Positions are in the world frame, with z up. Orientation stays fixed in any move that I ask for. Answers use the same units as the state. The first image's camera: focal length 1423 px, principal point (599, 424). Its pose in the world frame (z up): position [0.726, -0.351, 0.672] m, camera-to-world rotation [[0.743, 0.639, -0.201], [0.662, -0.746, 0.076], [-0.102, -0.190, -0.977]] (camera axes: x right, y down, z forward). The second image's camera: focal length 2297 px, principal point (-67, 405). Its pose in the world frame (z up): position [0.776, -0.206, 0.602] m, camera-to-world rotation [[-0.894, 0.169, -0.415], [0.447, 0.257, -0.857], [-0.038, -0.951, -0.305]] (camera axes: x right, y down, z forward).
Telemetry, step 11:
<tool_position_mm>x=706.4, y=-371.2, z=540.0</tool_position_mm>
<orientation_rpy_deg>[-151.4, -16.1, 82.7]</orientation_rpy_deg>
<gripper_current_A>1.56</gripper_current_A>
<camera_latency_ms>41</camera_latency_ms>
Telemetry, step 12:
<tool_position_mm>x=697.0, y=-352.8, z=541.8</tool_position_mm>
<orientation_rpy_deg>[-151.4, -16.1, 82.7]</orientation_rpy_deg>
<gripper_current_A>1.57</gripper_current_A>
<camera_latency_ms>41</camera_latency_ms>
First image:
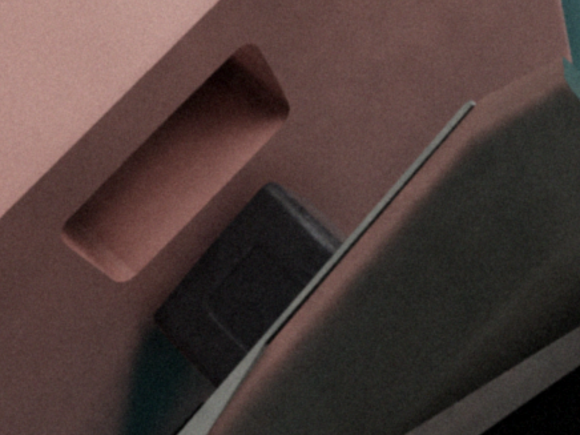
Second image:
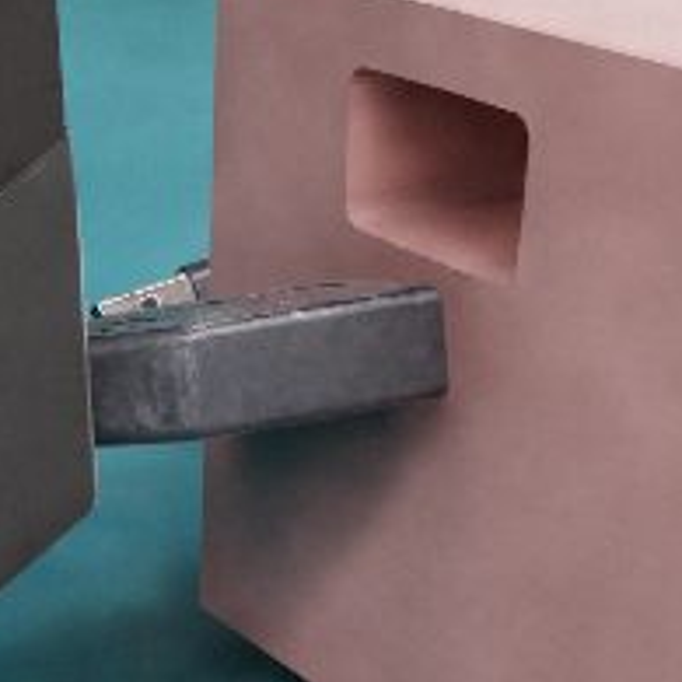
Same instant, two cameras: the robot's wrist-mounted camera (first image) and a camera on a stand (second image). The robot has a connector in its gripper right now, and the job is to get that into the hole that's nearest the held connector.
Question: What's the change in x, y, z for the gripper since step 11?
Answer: x=-9.4, y=18.4, z=1.8
